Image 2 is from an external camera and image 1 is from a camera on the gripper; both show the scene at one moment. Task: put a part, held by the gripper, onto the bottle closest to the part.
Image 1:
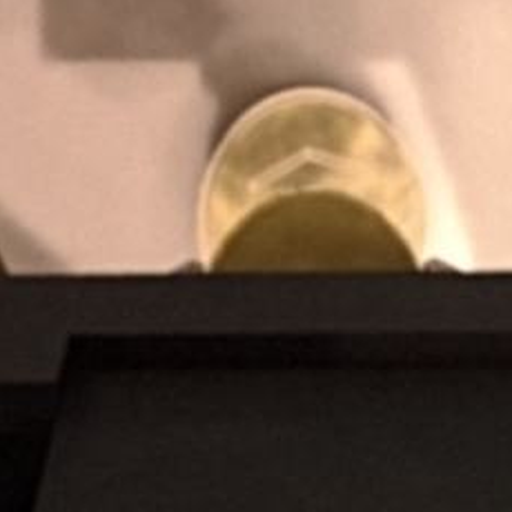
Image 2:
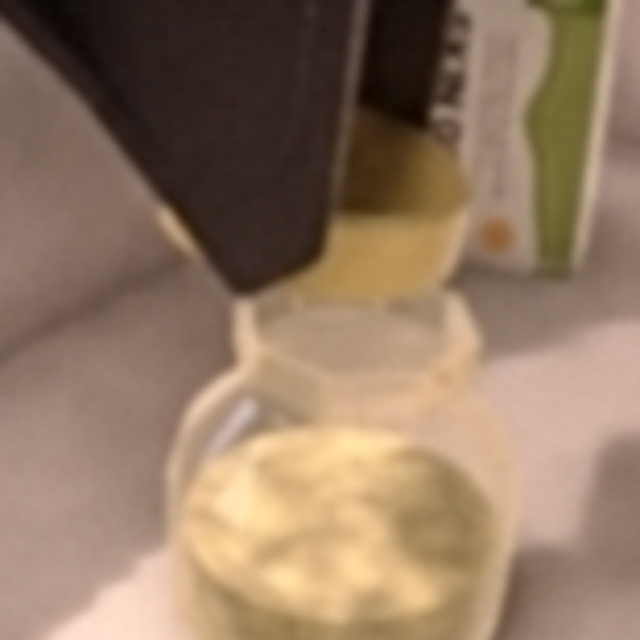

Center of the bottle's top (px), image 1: (317, 245)
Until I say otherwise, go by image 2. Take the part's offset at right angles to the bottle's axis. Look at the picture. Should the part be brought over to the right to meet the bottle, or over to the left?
right
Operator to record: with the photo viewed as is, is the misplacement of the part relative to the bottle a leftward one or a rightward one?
Leftward
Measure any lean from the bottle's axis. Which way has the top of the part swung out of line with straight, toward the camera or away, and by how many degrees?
Toward the camera, 2.5°
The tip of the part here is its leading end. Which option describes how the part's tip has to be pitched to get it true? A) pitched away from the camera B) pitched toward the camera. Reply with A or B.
B
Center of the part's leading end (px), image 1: (313, 310)
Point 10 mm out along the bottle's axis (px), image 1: (318, 258)
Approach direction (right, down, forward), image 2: [-0.01, 0.87, 0.50]
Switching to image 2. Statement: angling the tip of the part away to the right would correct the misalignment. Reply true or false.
true
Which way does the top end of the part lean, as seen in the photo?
Right
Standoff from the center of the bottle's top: 11.3 mm
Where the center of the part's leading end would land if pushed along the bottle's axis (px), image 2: (305, 303)
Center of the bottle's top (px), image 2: (357, 319)
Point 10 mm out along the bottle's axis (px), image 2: (363, 246)
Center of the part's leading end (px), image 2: (309, 222)
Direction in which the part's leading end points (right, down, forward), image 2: [-0.14, 0.83, 0.54]
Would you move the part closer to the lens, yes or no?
Yes
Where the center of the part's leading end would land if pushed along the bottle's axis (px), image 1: (311, 291)
